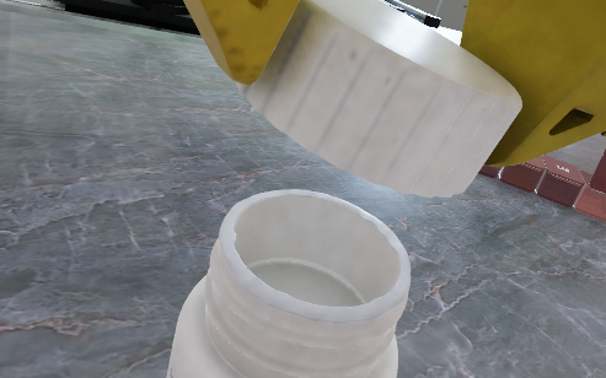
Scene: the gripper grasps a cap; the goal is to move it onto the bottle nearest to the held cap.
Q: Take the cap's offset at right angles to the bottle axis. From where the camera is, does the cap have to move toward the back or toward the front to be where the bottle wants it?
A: back

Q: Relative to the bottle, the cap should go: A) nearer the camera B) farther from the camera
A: B

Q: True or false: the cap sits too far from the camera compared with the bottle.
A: False

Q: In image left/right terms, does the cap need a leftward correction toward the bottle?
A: No

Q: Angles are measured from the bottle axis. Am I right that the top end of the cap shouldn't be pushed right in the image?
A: Yes
